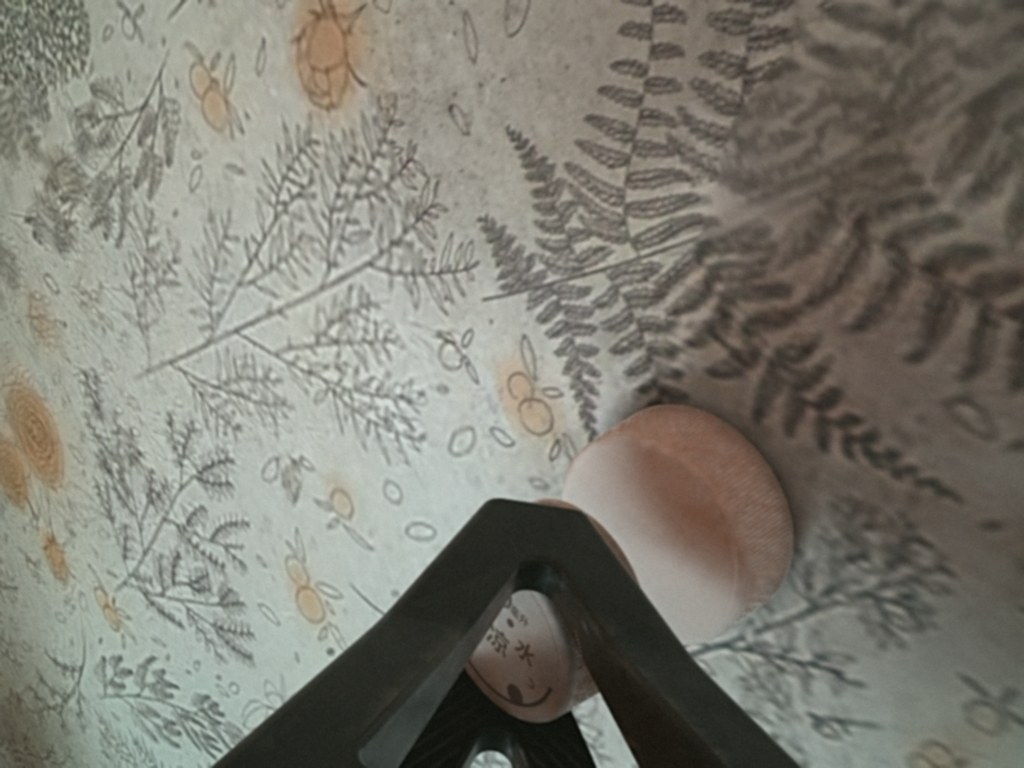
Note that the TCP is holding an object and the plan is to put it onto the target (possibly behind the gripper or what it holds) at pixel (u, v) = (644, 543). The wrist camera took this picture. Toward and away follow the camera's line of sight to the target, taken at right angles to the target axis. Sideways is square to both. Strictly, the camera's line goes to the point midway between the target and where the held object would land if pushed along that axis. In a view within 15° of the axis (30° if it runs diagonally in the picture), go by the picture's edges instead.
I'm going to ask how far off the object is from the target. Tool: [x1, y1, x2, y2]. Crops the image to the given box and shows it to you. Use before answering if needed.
[400, 308, 860, 768]
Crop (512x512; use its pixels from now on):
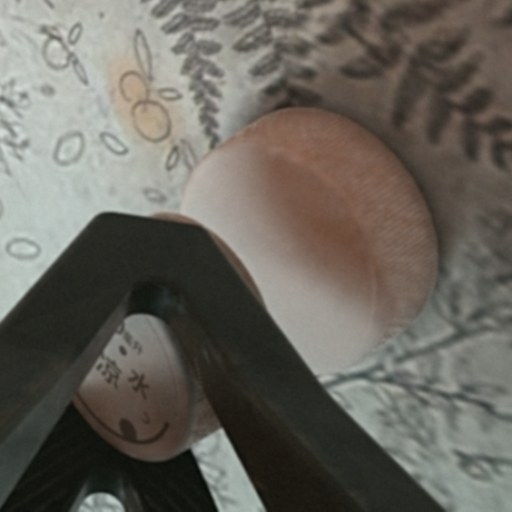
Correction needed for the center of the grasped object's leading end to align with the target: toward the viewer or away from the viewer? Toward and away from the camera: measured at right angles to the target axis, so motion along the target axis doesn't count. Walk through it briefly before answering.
Leading end at (194, 313), target at (272, 262)
Gap along the axis ≈ 23.5 mm
Pushed straight on, it lands at (298, 243)
Its miss has a component of 31.6 px toward the viewer
Scale that way ≈ 4.69 px/mm
Offset = 31.6 / 4.69 = 6.7 mm
Answer: Away
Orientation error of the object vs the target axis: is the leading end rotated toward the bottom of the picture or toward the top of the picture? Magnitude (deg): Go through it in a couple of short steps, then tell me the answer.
Leading end at (194, 313)
10 mm back along its center line: (140, 344)
If it were straight, that would be at (144, 347)
The difference has a component of 4.6 px toward the top of the picture
At about 7.87 px/mm, that's 4.6 / 7.87 = 0.6 mm
Its back end leans asin(0.6 / 10) = 3° that way, so its leading end points toward the bottom of the picture
Answer: Down, 3°
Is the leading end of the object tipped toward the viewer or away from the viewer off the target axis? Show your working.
If it were straight, the object would be seen about 51° from end-on
It's seen about 53° from end-on
Its back end leans 53 - 51 = 2° away from the viewer, so its leading end points toward the viewer
Answer: Toward
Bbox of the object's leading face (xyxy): [120, 211, 277, 414]
